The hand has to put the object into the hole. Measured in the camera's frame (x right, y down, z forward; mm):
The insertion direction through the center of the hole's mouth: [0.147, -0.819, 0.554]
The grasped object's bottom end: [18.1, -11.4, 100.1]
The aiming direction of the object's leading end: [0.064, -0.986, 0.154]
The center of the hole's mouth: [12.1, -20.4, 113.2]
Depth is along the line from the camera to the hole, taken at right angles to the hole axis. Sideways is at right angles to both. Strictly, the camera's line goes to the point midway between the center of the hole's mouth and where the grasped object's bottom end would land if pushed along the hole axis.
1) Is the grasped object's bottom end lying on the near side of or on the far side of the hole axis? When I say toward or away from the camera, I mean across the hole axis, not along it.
Near side
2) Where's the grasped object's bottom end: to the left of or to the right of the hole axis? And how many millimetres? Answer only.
8.4 mm right
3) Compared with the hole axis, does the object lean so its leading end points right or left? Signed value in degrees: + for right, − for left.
-3
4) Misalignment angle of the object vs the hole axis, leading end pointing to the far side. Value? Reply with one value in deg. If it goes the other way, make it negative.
-25
